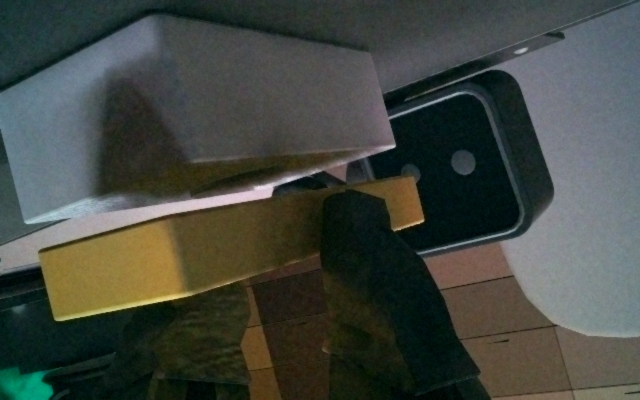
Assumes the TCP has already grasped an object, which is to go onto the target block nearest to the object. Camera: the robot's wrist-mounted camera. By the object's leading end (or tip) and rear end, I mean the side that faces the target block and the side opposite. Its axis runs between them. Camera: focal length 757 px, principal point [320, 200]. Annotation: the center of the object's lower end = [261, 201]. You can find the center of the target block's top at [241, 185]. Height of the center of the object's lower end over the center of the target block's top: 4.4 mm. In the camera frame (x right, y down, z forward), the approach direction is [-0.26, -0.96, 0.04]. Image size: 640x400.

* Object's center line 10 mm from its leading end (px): [274, 258]
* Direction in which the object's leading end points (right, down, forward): [-0.23, -0.97, 0.02]
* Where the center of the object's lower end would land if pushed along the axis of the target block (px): [254, 176]
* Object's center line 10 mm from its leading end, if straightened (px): [276, 258]
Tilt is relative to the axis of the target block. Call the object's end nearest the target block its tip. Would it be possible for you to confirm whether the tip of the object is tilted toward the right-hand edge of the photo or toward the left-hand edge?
It is tilted toward the right-hand edge.
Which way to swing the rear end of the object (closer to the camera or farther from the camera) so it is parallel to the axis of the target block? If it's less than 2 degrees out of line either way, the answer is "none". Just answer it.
none
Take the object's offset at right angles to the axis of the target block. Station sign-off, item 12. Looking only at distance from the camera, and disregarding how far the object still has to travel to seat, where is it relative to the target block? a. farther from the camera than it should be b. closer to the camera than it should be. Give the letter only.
b
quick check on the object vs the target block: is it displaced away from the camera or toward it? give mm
toward the camera, 10.9 mm
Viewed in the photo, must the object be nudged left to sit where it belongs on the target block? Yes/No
Yes
